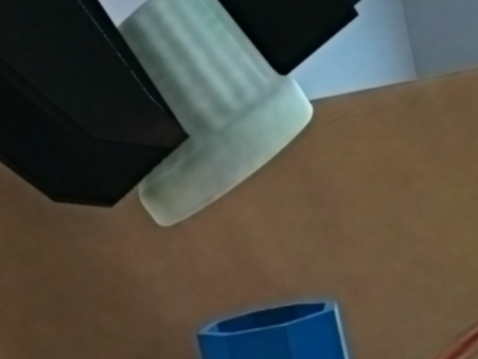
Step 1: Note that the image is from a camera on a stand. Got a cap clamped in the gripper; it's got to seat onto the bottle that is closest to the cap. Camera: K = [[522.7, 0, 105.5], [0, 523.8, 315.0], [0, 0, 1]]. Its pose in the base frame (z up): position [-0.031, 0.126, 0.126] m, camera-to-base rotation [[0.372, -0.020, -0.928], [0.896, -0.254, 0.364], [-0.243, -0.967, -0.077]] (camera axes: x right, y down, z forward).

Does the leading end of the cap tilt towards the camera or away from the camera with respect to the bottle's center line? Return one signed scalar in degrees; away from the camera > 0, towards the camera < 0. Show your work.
If it were straight, the cap would be seen about 97° from end-on
It's seen about 83° from end-on
Its upper end leans 97 - 83 = 14° towards the camera, so its leading end points away from the camera
Final answer: 14
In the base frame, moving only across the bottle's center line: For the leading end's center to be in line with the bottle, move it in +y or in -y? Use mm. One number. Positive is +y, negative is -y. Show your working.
Move right ≈ -0.1 mm, along [0.62, 0.79, 0.00]
Move away from the camera ≈ -0.1 mm, along [-0.79, 0.62, 0.00]
y: -0.1 × 0.79 + -0.1 × 0.62 = -0.1 mm
Final answer: -0.1
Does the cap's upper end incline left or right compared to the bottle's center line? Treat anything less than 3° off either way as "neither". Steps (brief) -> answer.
Leading end at (233,173)
20 mm back along its center line: (149,54)
If it were straight, that would be at (201,33)
The difference has a component of 54.9 px left
At about 7.45 px/mm, that's 54.9 / 7.45 = 7.4 mm
Its upper end leans asin(7.4 / 20) = 22° that way, so its leading end points right
Final answer: left
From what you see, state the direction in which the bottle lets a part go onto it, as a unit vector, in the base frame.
[0.00, 0.00, -1.00]
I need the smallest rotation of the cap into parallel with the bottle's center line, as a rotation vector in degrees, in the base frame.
[-26, 2, 0]
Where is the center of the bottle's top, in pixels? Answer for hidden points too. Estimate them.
(265,317)
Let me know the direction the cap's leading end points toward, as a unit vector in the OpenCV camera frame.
[0.62, 0.76, 0.19]
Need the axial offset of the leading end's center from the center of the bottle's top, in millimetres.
21.5
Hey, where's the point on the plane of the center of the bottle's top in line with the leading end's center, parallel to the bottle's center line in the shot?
(266,317)
